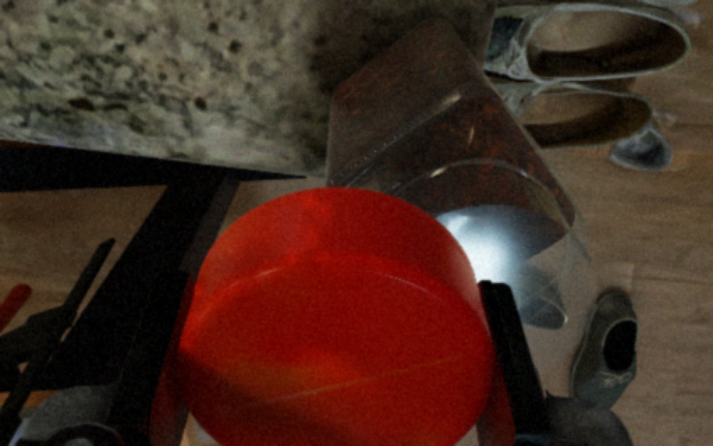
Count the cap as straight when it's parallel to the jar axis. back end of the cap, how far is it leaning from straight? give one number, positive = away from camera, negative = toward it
+5°

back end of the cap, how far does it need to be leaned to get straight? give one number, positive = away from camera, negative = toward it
-5°

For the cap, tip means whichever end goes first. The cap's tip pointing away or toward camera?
toward

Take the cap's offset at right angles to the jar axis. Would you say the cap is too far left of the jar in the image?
Yes

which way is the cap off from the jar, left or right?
left

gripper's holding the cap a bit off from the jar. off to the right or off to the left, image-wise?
to the left

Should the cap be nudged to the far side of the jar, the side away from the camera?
Yes

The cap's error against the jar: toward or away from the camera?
Toward
